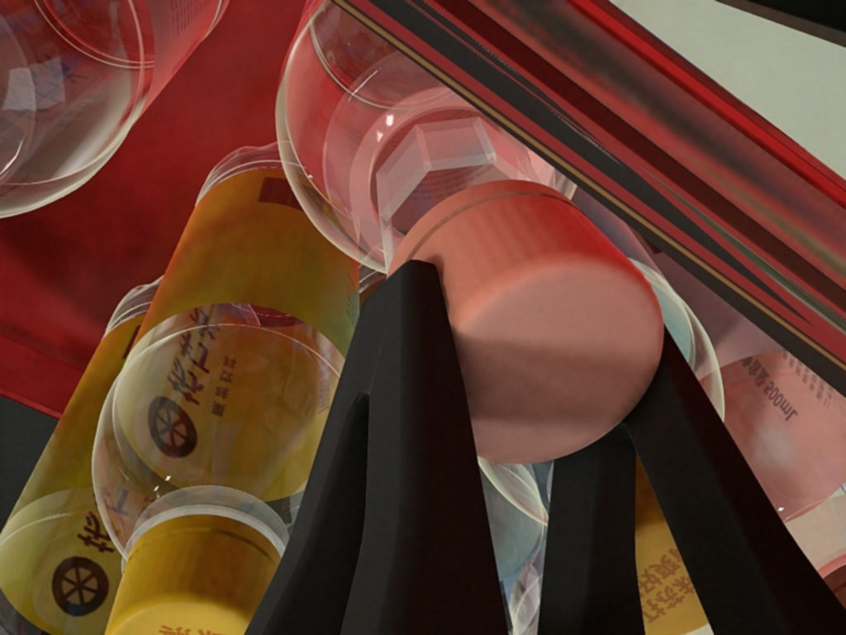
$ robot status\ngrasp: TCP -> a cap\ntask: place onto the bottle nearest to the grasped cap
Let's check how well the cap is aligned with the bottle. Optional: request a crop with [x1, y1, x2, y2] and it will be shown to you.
[340, 70, 740, 470]
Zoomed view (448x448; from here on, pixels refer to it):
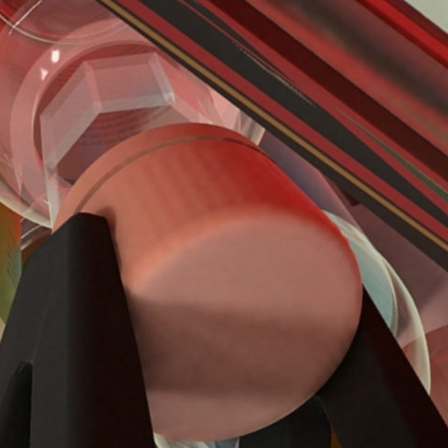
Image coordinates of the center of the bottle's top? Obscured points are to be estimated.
[141, 187]
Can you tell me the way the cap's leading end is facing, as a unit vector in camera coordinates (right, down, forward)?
[-0.28, -0.51, 0.81]
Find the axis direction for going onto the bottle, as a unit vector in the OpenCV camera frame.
[-0.07, -0.47, 0.88]
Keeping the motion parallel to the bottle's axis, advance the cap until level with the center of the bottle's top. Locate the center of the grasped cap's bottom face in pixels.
[165, 222]
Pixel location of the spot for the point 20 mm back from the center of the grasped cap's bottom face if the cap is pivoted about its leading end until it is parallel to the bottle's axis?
[198, 328]
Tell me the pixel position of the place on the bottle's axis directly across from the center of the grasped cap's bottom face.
[146, 204]
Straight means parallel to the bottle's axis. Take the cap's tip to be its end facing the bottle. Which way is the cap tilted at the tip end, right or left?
Left
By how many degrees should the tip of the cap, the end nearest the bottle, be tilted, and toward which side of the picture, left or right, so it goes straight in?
10.6° to the right
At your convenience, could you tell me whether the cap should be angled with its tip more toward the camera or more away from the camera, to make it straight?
Away
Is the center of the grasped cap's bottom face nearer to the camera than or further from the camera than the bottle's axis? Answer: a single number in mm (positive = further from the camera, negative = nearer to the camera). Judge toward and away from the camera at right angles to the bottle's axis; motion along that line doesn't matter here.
5
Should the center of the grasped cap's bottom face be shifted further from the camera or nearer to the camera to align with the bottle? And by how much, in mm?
nearer, 5 mm
